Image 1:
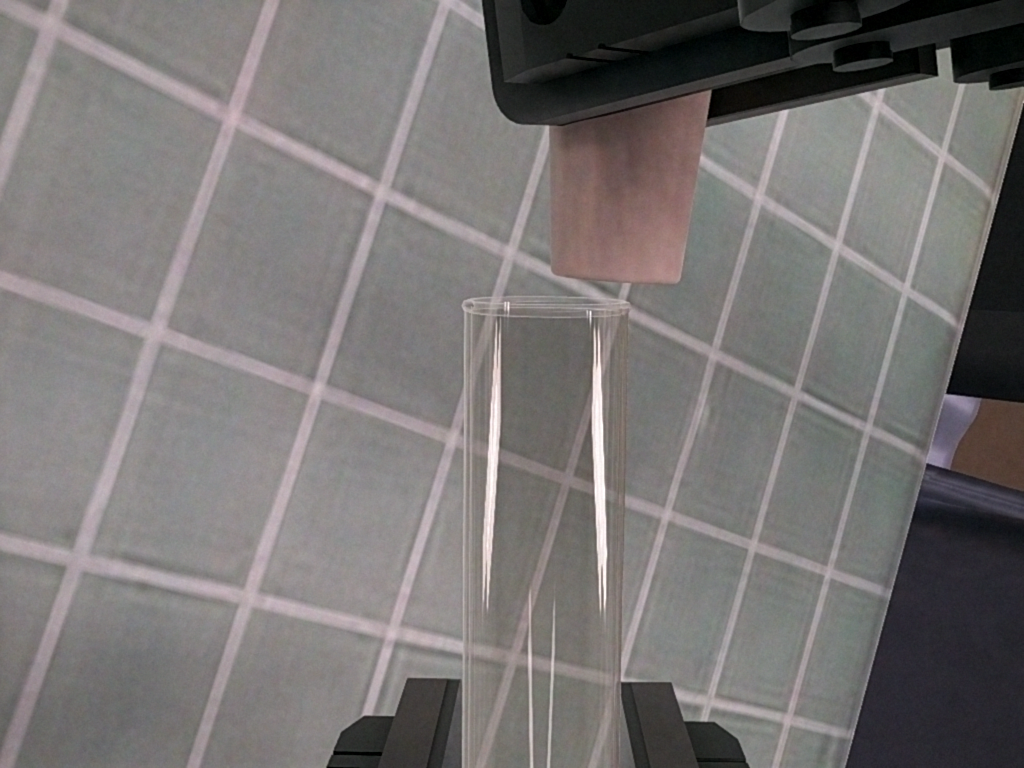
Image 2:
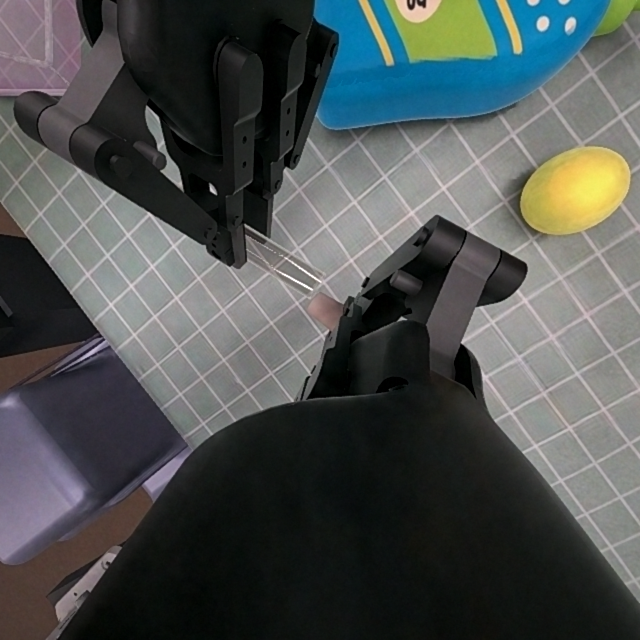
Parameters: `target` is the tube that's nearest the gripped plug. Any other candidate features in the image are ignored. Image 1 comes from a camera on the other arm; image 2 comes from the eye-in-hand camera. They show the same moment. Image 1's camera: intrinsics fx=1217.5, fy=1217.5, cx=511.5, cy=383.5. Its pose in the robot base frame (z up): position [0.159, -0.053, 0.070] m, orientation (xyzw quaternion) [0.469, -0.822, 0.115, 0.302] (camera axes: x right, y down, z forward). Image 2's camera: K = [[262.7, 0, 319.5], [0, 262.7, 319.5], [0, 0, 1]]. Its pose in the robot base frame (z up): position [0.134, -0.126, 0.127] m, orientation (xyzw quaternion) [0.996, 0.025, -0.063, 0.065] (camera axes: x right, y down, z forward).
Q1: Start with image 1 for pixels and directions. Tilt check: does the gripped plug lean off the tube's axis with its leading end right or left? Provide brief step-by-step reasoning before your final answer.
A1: Leading end at (614, 279)
10 mm back along its center line: (621, 194)
If it were straight, that would be at (616, 194)
The difference has a component of 4.7 px right
At about 8.48 px/mm, that's 4.7 / 8.48 = 0.6 mm
Its tail end leans asin(0.6 / 10) = 3° that way, so its leading end points left
Answer: left
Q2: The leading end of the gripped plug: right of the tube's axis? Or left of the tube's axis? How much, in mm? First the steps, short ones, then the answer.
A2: Leading end at (614, 279), tube at (546, 301)
Gap along the axis ≈ 2.4 mm
Pushed straight in, it lands at (614, 299)
Its miss has a component of 68.0 px right
Scale that way ≈ 8.52 px/mm
Offset = 68.0 / 8.52 = 8.0 mm
Answer: right, 8.0 mm
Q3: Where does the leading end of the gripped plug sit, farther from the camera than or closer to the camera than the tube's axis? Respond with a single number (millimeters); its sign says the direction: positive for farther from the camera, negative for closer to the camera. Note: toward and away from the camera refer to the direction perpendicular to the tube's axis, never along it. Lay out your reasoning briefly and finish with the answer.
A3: Image 1: leading end at (614, 279), tube at (546, 301)
Image 2: leading end at (313, 301), tube at (317, 286)
Let g be the gap along the axis, d the offset away from image 1's camera, and s the offset to the right in image 1
s ≈ 8.0 mm
In image 1 it looks 2.7 mm out along the axis: 1.0 g + 0.05 d = 2.7
In image 2 it looks 9.5 mm across the axis (down is positive): 0.59 d + 0.81 s = 9.5
Solving: g = 2.4 mm, d = 5.1 mm
Answer: 5.1
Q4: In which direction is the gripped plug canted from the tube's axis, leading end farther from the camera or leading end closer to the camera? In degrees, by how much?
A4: farther, 1°
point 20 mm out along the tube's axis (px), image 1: (548, 125)
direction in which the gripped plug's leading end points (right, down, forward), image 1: [-0.06, 0.99, 0.14]
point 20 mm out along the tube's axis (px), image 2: (344, 303)
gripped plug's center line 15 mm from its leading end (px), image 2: (332, 314)
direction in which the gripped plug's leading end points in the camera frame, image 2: [-0.82, -0.56, 0.09]
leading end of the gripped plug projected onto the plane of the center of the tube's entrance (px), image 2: (310, 299)
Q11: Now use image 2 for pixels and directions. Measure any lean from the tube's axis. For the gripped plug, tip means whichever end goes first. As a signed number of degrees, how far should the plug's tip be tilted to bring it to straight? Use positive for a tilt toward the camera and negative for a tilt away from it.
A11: +3°
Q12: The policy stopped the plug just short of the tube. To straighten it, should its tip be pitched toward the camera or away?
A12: Its tip should be pitched toward the camera.
